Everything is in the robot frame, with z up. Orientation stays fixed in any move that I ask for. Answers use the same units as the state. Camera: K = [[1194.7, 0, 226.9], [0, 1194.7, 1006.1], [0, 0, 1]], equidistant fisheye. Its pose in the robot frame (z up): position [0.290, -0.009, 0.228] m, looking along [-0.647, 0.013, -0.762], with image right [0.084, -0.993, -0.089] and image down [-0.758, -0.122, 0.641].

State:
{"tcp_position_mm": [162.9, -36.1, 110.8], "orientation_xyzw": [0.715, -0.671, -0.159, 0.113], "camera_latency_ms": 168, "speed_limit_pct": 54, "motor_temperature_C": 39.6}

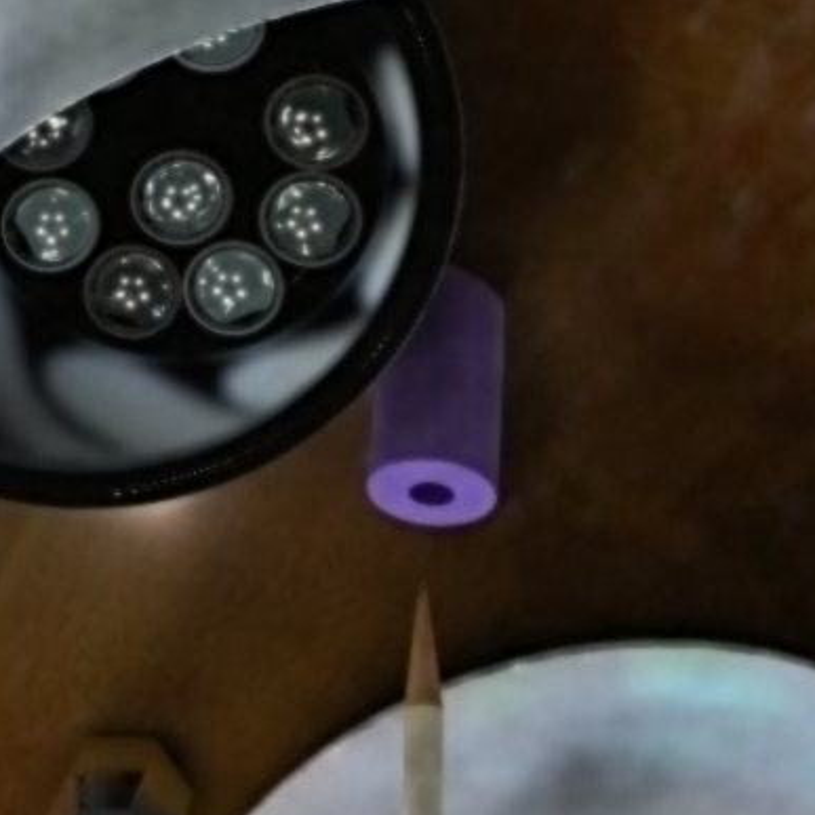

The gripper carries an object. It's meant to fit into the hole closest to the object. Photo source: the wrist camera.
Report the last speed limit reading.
54%
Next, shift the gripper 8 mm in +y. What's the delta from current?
[0.0, 8.0, 0.0]
